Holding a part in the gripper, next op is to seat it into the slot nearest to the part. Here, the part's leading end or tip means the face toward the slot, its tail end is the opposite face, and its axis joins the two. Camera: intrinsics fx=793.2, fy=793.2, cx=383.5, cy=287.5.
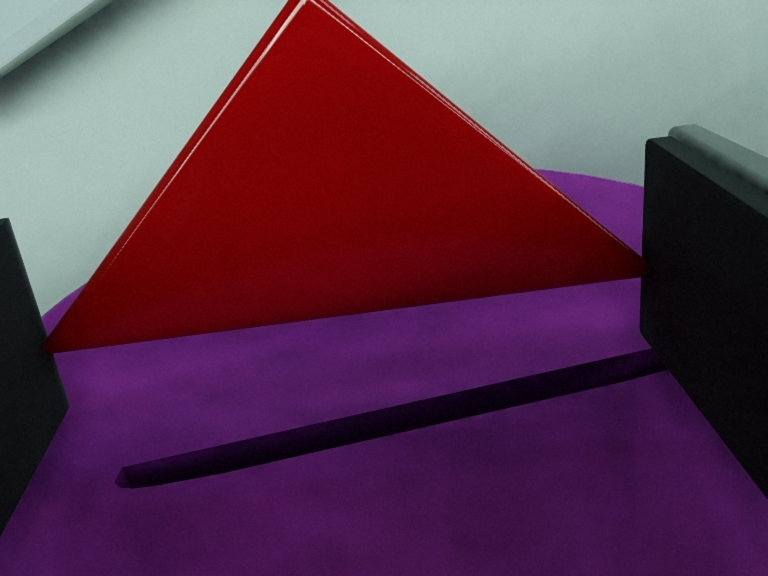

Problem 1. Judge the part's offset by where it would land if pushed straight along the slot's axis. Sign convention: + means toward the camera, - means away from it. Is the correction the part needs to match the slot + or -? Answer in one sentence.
The correction is +.

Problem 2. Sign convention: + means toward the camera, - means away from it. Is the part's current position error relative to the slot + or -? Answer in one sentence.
The error is -.

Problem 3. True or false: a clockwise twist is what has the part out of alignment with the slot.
True

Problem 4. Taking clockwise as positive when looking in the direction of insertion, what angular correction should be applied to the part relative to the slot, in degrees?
-7°

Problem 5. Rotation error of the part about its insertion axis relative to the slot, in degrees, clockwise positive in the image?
+7

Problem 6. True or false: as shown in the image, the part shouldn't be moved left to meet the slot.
True

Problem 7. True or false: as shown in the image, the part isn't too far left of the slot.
False

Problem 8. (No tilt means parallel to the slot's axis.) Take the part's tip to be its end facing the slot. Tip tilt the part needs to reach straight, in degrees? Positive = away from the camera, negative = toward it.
+9°

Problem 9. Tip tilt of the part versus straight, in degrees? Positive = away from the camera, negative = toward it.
-9°

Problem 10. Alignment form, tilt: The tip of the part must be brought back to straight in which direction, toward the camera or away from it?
The tip must be brought back 9° away from the camera.
